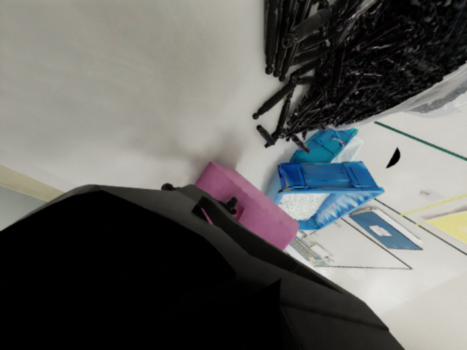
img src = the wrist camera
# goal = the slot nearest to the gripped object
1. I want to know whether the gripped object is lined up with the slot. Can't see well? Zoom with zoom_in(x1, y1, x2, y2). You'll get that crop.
zoom_in(120, 130, 280, 290)
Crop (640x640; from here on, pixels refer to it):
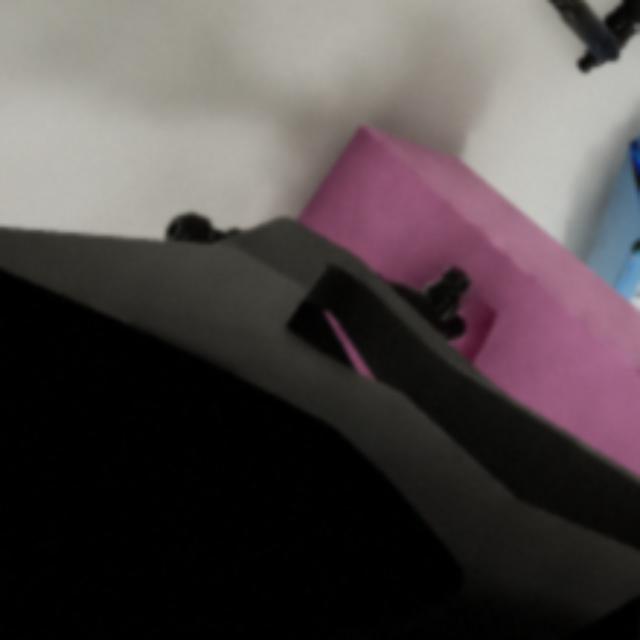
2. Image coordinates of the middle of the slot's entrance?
[455, 347]
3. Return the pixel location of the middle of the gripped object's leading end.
[456, 327]
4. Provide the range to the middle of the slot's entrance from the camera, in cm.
12.2 cm
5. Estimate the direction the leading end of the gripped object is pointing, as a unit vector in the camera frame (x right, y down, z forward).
[0.62, 0.38, 0.68]
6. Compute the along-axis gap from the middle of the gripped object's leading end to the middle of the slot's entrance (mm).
2
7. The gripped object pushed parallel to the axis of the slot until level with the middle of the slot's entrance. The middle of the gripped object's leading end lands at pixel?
[461, 326]
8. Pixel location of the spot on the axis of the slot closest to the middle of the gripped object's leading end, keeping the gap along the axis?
[450, 348]
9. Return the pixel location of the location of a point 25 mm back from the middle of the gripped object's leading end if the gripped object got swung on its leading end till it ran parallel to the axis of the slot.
[385, 342]
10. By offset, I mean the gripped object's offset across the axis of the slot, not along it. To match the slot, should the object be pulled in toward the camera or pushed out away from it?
Pushed out
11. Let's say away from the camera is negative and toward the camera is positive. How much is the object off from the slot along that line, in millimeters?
+2 mm
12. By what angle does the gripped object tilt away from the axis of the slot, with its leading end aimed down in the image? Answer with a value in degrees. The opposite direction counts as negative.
19
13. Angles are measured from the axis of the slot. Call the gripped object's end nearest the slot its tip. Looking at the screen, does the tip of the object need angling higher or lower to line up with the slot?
Higher
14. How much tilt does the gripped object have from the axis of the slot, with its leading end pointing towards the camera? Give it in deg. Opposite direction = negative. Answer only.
9
